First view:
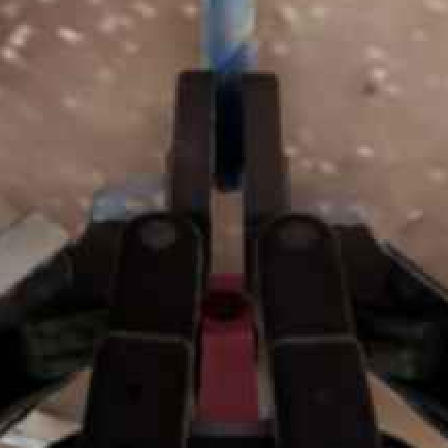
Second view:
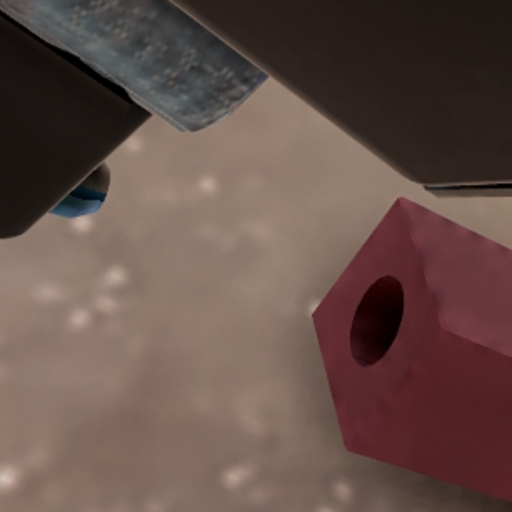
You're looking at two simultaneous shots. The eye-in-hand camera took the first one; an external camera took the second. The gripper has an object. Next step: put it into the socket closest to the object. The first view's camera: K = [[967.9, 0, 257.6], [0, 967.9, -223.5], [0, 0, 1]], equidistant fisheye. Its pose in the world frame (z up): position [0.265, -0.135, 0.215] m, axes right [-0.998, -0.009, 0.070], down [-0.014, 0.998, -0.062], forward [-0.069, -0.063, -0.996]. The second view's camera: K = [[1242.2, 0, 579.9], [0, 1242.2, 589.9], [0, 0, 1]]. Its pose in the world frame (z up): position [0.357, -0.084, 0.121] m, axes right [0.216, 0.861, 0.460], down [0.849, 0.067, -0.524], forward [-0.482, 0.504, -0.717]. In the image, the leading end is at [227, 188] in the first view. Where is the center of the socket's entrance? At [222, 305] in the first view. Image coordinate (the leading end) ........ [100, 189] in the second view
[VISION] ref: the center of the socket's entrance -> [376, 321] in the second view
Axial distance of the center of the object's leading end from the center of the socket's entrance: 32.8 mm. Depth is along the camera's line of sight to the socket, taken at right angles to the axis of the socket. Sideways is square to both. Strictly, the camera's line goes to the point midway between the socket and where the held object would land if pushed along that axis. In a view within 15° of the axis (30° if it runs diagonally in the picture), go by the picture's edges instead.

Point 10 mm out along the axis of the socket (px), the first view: [223, 270]
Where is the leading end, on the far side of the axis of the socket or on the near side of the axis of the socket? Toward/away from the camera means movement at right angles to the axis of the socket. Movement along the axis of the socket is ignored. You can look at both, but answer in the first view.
Near side
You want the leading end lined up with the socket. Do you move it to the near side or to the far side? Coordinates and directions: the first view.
Far side
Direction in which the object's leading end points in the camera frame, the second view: [0.74, 0.18, 0.65]
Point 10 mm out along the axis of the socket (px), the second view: [299, 290]
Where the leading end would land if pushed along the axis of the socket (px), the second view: [385, 306]
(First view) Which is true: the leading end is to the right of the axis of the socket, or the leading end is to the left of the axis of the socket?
Right
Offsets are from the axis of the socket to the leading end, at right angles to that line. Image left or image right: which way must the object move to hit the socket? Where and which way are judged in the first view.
Image left
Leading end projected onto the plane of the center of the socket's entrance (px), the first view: [225, 311]
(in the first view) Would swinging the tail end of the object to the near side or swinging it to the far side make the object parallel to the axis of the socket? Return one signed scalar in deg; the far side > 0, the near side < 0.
-1.2
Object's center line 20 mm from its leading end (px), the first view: [228, 99]
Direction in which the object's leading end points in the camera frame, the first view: [-0.02, 0.99, 0.16]
